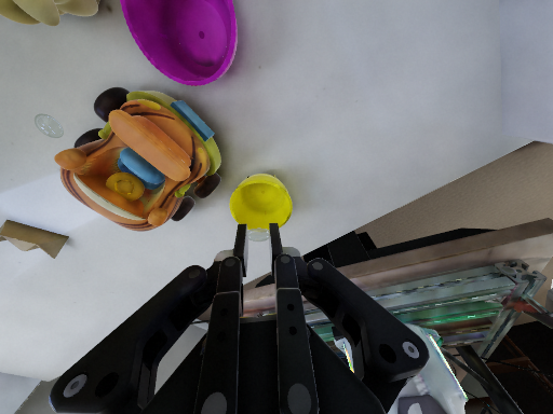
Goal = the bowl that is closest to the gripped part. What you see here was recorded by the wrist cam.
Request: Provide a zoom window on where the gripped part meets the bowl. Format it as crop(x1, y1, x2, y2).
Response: crop(210, 140, 320, 250)
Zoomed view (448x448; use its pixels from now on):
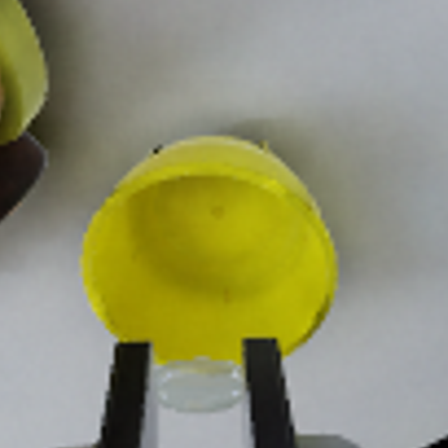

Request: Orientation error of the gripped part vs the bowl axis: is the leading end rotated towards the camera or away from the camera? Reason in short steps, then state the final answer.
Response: If it were straight, the gripped part would be seen about 42° from end-on
It's seen about 68° from end-on
Its back end leans 68 - 42 = 26° away from the camera, so its leading end points towards the camera
Final answer: Towards

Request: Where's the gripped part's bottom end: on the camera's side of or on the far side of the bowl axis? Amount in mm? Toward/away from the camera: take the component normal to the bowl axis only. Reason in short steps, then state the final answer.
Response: Leading end at (199, 373), bowl at (209, 281)
Gap along the axis ≈ 23.0 mm
Pushed straight in, it lands at (208, 307)
Its miss has a component of 26.0 px away from the camera
Scale that way ≈ 3.48 px/mm
Offset = 26.0 / 3.48 = 7.5 mm
Final answer: 7.5 mm to the far side
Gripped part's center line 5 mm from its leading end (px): (200, 396)
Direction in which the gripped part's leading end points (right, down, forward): [-0.06, -0.87, 0.50]
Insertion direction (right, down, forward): [0.00, -0.56, 0.83]
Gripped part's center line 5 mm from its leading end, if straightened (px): (197, 390)
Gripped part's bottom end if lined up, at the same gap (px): (201, 346)
